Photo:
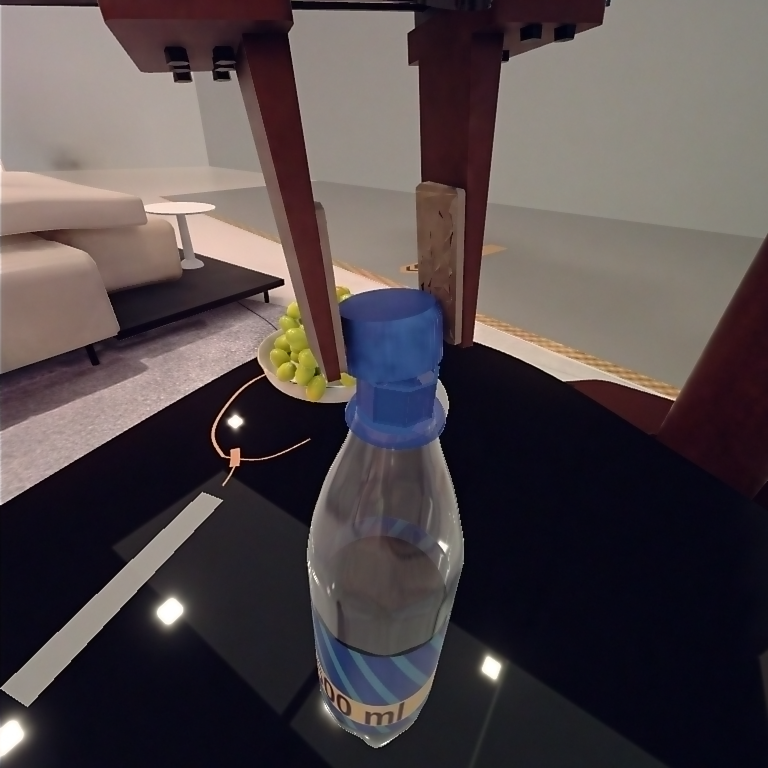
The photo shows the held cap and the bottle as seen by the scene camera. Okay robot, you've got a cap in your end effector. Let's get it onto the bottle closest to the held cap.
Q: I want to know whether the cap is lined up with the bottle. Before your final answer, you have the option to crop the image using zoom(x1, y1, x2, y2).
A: zoom(290, 280, 480, 470)
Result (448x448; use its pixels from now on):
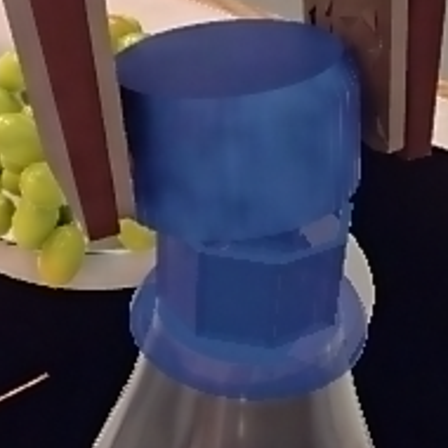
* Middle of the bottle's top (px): [256, 209]
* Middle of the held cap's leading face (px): [236, 178]
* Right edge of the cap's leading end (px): [360, 171]
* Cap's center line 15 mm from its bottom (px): [226, 62]
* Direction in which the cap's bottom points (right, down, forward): [0.09, 0.86, 0.50]
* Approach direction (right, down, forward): [-0.05, 0.84, 0.54]
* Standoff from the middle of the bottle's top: 3.6 mm
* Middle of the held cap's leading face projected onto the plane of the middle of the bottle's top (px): [235, 204]
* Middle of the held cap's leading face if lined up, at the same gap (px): [258, 183]

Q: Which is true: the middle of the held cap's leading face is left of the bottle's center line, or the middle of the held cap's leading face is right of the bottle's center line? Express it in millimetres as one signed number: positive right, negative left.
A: -2.8

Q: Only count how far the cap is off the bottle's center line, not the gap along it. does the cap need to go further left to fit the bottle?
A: no

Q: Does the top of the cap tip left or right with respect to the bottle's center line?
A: Left

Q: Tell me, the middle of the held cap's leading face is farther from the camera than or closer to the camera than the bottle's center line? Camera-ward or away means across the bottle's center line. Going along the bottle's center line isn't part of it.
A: Farther

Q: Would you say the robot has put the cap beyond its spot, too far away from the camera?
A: Yes

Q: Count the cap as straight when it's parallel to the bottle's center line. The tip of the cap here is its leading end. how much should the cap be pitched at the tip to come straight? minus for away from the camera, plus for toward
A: -2°

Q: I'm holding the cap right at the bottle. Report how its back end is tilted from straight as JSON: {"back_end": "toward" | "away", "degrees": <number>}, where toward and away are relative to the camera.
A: {"back_end": "away", "degrees": 2}
